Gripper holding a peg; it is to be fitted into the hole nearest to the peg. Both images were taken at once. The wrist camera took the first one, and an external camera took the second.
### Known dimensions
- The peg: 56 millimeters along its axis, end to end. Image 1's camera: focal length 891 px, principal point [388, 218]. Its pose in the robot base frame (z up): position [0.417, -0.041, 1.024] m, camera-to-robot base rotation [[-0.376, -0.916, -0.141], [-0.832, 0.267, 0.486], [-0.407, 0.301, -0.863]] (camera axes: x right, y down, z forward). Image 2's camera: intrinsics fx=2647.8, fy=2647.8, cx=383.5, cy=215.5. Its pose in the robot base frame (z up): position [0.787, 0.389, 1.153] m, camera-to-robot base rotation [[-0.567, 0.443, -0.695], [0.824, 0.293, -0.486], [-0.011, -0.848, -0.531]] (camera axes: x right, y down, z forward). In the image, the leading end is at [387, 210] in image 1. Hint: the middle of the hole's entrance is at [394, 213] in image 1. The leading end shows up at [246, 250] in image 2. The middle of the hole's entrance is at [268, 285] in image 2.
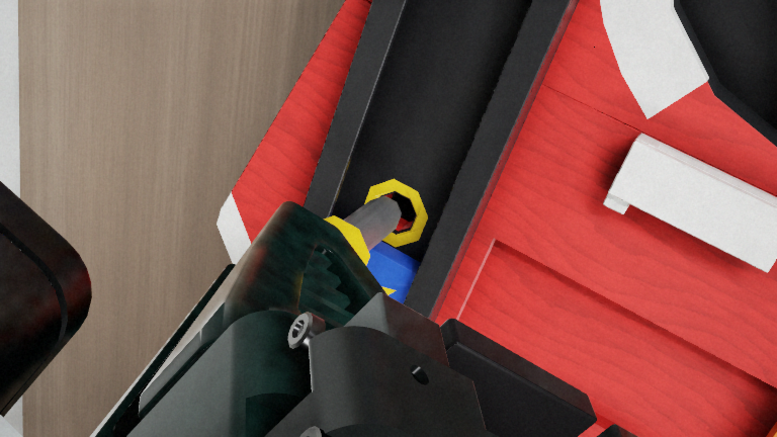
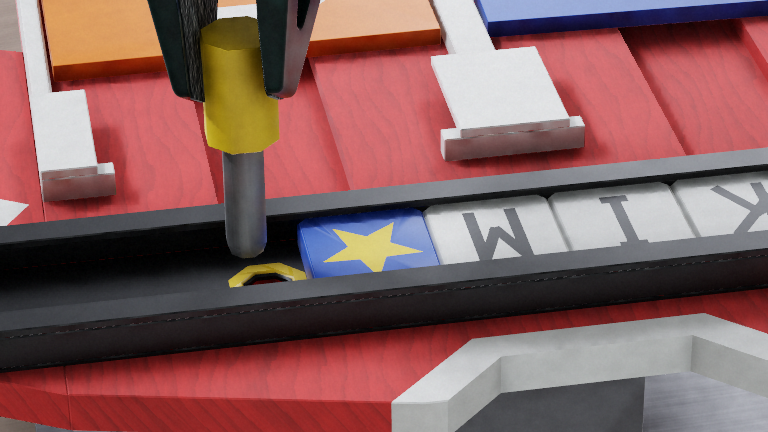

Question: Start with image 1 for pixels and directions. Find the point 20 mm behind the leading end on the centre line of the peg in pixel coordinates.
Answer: [355, 236]

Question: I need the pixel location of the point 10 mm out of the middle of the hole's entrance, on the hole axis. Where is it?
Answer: [379, 224]

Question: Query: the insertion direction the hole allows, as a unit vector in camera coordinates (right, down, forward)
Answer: [0.41, -0.30, 0.86]

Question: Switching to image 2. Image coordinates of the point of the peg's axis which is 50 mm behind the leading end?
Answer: [238, 57]

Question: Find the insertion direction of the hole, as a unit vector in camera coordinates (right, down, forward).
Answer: [0.01, 0.85, 0.53]

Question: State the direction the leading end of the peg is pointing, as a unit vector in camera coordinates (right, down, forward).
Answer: [0.01, 0.86, 0.51]

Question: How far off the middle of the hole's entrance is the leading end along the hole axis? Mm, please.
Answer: 9.7 mm

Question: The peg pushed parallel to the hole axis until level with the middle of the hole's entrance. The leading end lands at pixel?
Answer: [248, 285]

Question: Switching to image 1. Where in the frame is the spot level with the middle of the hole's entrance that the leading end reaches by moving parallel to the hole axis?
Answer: [402, 200]

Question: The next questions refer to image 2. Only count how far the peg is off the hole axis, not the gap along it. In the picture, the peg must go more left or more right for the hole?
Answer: More right

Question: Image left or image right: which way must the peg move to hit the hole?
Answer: Image right

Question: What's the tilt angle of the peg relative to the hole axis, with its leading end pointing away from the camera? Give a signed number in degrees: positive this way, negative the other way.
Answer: -1

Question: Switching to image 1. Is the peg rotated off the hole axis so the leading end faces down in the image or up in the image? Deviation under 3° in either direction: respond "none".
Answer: none
